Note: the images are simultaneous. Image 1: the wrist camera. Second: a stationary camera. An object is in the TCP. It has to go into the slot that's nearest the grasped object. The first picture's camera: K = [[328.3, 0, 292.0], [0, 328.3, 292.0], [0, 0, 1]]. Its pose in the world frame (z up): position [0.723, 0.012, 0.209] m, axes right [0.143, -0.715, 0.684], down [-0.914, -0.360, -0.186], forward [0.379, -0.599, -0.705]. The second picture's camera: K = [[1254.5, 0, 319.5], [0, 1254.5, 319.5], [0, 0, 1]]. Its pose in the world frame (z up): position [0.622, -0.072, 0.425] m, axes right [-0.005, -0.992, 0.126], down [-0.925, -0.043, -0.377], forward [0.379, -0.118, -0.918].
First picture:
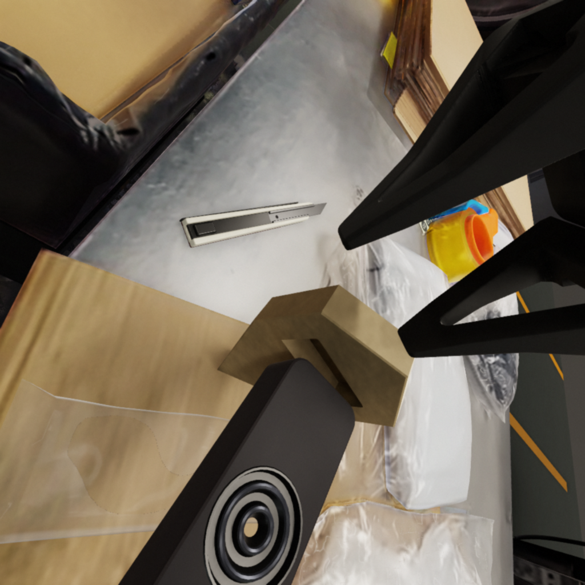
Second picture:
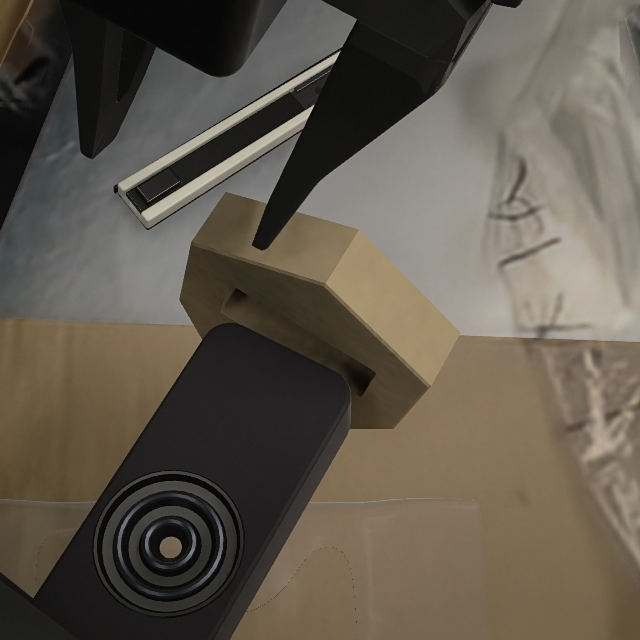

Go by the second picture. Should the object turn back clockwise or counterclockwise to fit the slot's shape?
clockwise
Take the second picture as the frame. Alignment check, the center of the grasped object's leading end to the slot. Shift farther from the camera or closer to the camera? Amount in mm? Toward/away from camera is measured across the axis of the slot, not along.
Closer, 2 mm
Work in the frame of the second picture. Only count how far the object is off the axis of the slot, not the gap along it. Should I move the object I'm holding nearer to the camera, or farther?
I should move it nearer.
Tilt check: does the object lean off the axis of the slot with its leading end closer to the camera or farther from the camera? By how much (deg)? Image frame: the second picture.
Farther, 1°
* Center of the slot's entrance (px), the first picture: [323, 374]
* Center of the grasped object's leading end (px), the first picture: [317, 384]
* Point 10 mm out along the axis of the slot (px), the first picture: [314, 391]
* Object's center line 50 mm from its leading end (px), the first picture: [262, 489]
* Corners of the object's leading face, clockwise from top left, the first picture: [279, 360], [305, 353], [356, 408], [327, 410]
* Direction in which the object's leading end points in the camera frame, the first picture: [0.46, -0.62, 0.64]
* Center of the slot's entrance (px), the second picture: [296, 341]
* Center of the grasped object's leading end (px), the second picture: [291, 361]
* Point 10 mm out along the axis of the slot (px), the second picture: [278, 370]
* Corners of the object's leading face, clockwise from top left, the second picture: [230, 315], [351, 375], [349, 405], [234, 347]
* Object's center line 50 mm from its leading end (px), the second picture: [197, 511]
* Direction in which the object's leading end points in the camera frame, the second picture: [0.48, -0.78, 0.41]
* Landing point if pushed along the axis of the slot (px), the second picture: [299, 346]
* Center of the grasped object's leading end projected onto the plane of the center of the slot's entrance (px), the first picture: [321, 376]
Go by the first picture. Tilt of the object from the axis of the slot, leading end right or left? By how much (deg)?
Left, 1°
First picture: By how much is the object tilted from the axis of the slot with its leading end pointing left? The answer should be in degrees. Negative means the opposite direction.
+1
